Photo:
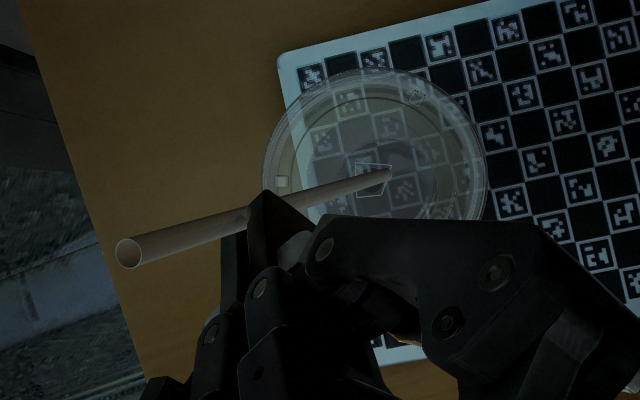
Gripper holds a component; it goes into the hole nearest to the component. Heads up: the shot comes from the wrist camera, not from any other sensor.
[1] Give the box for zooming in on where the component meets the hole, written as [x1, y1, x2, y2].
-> [320, 120, 430, 230]
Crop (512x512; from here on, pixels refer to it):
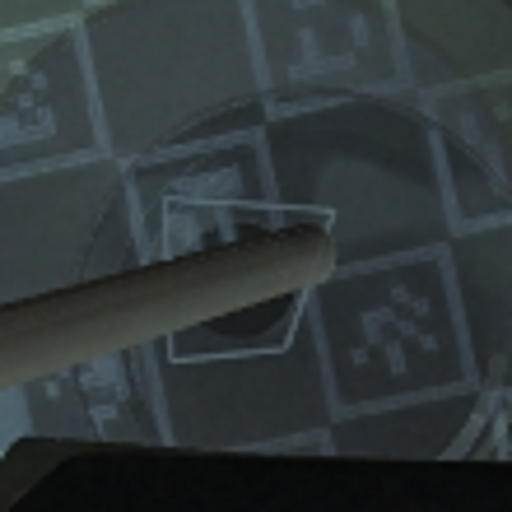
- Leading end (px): [305, 253]
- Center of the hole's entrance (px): [239, 263]
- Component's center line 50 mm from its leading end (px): [152, 301]
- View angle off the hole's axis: 5.5 deg
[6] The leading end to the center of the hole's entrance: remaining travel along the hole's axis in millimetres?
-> Hard to tell when looking along the axis: roughly 0 to 7 mm. A look from the side would settle it.
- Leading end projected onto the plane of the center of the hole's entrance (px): [307, 255]
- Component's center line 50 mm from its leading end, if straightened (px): [261, 230]
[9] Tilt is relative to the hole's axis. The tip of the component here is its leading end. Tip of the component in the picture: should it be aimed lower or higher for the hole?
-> lower
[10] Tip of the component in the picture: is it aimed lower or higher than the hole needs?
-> higher
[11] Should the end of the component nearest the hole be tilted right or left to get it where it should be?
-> left
